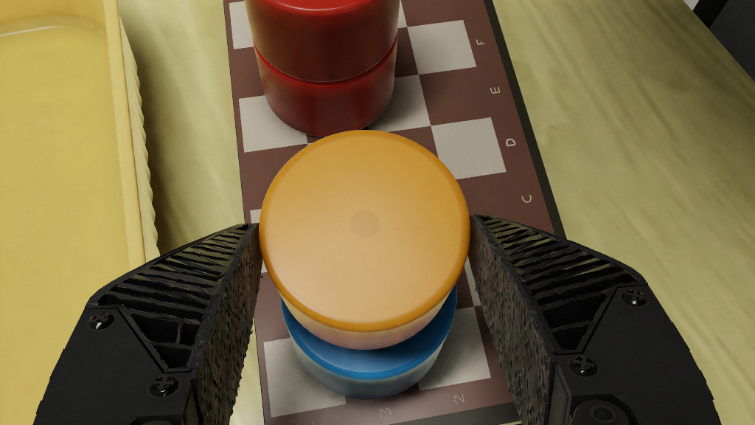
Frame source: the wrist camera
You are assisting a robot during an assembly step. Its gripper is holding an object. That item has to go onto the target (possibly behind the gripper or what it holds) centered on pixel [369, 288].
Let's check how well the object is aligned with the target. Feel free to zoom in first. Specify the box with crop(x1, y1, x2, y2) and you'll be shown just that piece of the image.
crop(150, 5, 570, 425)
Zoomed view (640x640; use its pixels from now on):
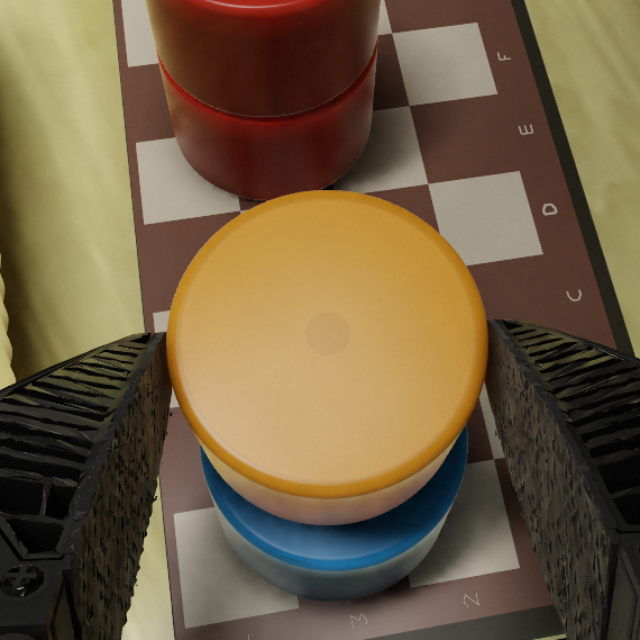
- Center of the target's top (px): (334, 432)
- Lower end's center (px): (327, 390)
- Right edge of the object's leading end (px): (461, 394)
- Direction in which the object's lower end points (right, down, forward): [-0.02, 0.32, 0.95]
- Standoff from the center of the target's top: 4.2 mm
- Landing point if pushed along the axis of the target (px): (327, 397)
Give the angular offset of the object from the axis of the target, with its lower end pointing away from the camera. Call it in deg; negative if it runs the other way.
6.5
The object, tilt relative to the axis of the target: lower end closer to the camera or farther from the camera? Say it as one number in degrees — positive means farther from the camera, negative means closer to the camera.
6.5
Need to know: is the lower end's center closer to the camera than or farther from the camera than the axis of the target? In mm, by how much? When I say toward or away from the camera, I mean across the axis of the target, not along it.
7.4 mm farther
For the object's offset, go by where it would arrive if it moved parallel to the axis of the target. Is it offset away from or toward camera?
Away
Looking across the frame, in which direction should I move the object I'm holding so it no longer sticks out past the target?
To the right.
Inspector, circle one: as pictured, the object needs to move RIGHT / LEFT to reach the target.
Right
